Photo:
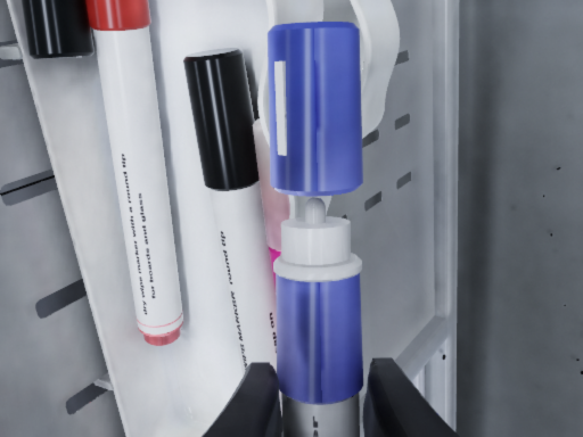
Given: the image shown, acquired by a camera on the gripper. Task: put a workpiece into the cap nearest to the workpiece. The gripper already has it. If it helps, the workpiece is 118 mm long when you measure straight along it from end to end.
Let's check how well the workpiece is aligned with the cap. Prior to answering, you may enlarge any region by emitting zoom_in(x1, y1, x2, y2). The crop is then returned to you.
zoom_in(140, 87, 490, 437)
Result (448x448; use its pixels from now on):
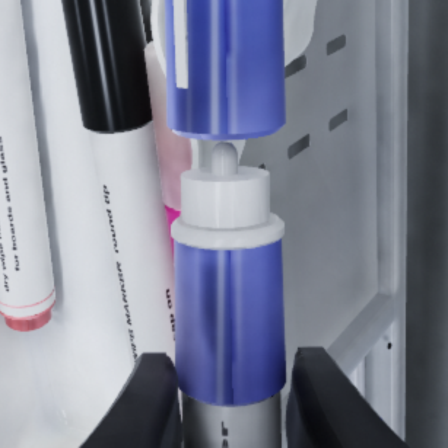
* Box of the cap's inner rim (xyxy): [176, 120, 276, 139]
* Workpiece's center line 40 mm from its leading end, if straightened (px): (229, 381)
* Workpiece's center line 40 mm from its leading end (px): (229, 390)
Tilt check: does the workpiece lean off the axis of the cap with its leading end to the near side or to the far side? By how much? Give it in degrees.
Far side, 4°
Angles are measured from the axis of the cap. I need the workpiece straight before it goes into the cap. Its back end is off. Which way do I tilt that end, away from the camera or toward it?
Away from the camera.
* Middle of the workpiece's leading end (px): (224, 141)
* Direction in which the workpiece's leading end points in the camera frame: [-0.03, -0.98, -0.17]
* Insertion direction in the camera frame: [-0.03, -0.97, -0.24]
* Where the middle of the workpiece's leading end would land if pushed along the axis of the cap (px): (223, 128)
